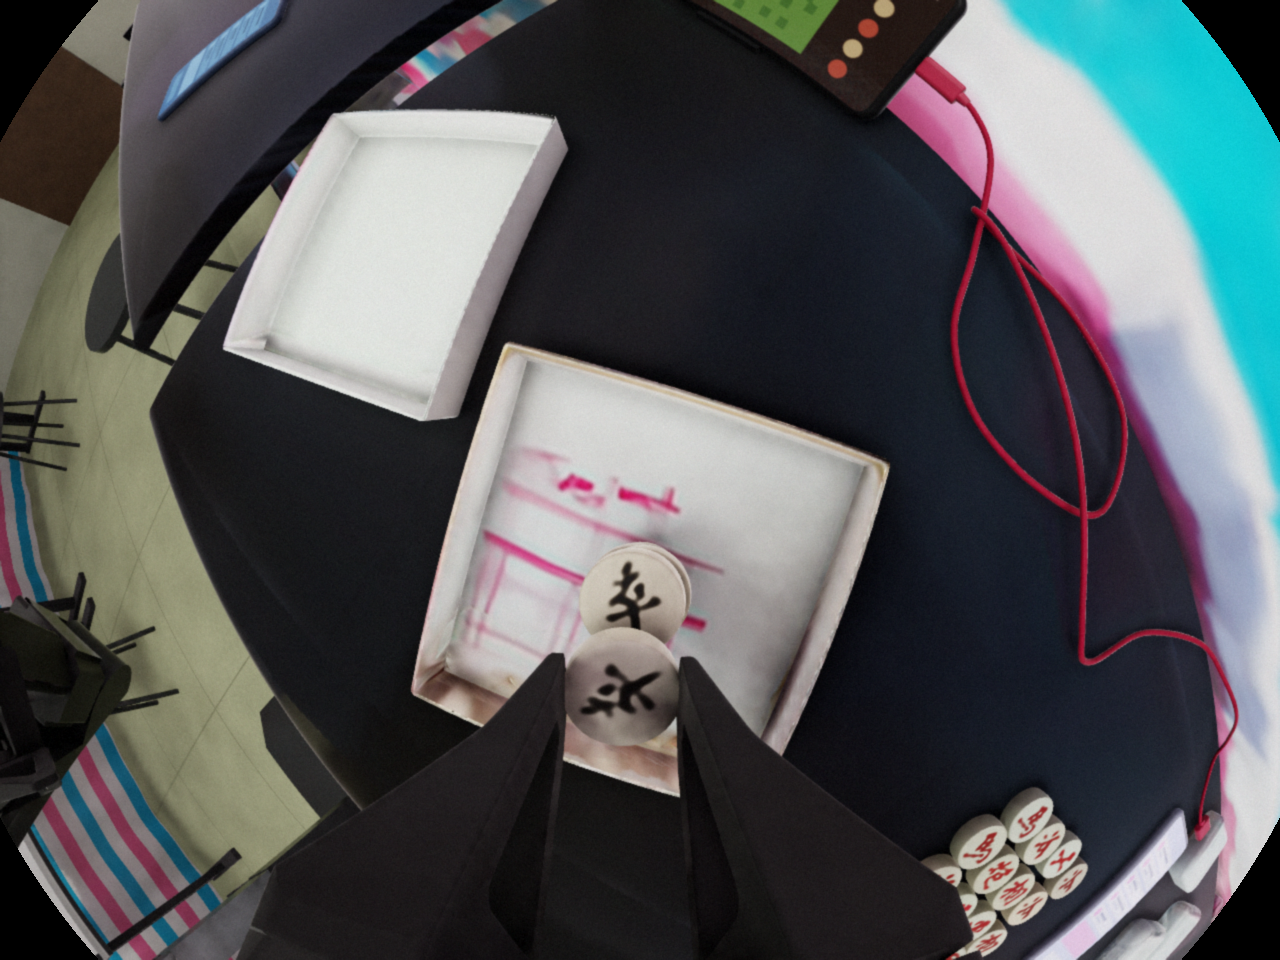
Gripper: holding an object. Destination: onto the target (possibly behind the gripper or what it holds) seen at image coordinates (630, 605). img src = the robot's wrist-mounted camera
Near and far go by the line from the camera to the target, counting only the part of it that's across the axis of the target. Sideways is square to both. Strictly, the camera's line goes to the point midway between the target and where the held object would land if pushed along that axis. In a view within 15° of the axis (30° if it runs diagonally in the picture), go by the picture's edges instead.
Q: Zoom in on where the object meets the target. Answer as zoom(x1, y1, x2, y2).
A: zoom(470, 500, 840, 870)
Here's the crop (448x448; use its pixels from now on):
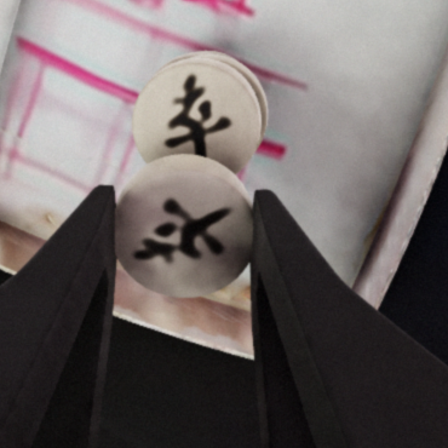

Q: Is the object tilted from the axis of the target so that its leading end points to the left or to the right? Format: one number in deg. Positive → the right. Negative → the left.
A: -6.1

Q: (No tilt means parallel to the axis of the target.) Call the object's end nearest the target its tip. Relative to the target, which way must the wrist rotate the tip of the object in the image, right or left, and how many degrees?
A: Right, 6.1 degrees

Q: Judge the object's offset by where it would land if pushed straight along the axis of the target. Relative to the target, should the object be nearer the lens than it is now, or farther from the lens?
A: Nearer

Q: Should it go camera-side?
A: Yes.
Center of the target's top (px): (194, 127)
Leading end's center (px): (184, 216)
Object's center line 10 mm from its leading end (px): (183, 236)
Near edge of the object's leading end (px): (209, 156)
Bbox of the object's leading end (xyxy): [117, 152, 252, 274]
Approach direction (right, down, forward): [0.09, 0.02, 1.00]
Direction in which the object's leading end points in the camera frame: [-0.01, 0.00, 1.00]

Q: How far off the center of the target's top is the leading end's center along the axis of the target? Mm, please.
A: Can't tell exactly from nearly end-on: probably 6 to 19 mm. A side view would help.
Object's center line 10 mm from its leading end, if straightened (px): (177, 236)
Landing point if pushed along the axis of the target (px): (189, 202)
